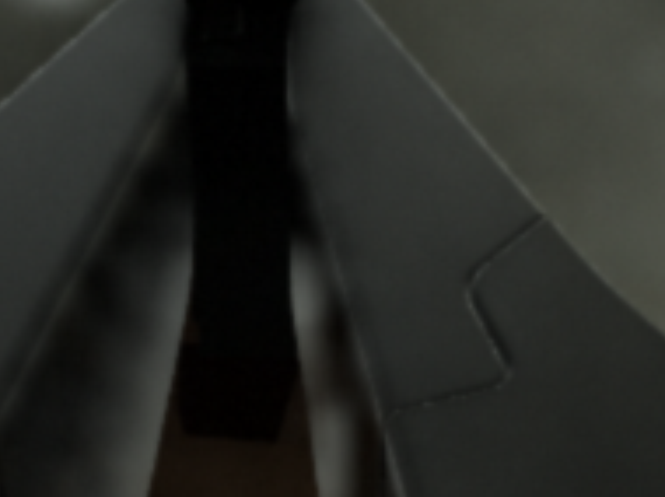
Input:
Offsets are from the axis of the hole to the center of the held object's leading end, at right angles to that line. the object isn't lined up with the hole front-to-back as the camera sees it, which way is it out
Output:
back, away from the camera
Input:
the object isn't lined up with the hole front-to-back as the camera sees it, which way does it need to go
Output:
forward, toward the camera
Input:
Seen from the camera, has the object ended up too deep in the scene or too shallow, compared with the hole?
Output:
Too deep
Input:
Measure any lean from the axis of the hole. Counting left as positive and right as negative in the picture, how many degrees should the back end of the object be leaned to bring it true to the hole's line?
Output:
-11°
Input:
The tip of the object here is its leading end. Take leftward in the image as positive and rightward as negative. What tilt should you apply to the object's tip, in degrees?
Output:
11°
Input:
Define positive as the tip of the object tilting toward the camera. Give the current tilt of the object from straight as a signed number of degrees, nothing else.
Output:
3
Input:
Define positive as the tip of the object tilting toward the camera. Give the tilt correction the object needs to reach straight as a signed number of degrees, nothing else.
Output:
-3
